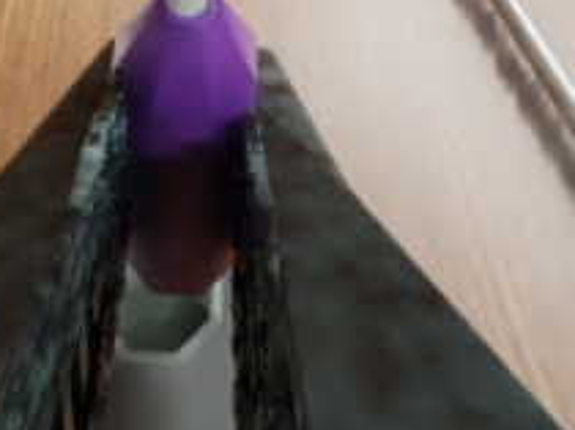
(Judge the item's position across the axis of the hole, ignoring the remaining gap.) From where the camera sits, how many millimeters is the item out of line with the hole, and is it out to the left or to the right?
3.2 mm, to the right
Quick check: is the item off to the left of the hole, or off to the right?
It's off to the right.
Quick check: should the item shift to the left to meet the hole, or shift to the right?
It should shift to the left.
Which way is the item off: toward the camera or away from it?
Toward the camera, 1.9 mm.
